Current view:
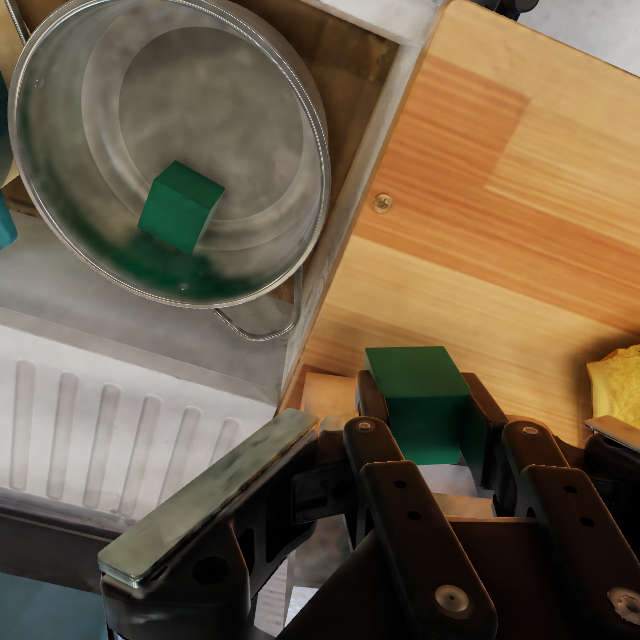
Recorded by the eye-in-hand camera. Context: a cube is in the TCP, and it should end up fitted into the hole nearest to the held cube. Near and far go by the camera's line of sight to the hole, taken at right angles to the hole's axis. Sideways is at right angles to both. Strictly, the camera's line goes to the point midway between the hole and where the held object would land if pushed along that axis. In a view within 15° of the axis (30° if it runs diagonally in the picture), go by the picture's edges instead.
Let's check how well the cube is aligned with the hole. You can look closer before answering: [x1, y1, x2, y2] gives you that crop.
[270, 230, 610, 570]
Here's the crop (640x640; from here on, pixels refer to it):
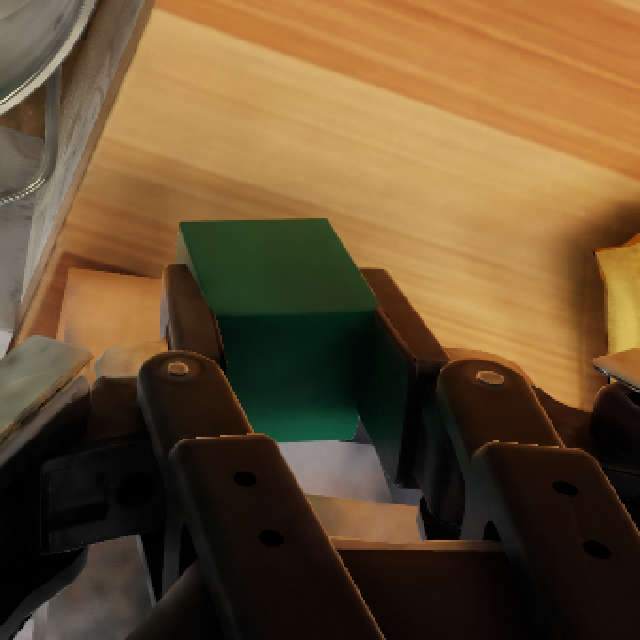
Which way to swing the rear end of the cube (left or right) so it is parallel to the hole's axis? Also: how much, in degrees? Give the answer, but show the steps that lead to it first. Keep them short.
Leading end at [254, 388]
20 mm back along its center line: [268, 304]
If it were straight, that would be at [280, 308]
The difference has a component of 12.9 px left
At about 5.69 px/mm, that's 12.9 / 5.69 = 2.3 mm
Its rear end leans asin(2.3 / 20) = 7° that way, so its leading end points right
Answer: Right, 7 deg
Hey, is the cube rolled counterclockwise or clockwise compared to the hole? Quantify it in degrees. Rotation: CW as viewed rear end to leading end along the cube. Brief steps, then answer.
Across its leading end, its midline runs from [179, 391] to [327, 385]
Matched to the hole, that would run from [178, 385] to [330, 391]
So it's rolled about 7° counterclockwise
Answer: Counterclockwise, 7 deg
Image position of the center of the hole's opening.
[345, 434]
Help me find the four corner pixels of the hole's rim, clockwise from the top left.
[256, 368], [400, 386], [447, 510], [280, 491]
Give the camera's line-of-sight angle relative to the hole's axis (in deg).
48 deg
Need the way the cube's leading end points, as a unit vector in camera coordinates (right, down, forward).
[-0.04, 0.88, 0.48]
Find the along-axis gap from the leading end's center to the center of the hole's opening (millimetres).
4.5 mm
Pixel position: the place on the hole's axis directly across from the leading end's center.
[352, 418]
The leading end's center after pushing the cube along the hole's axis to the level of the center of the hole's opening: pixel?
[248, 405]
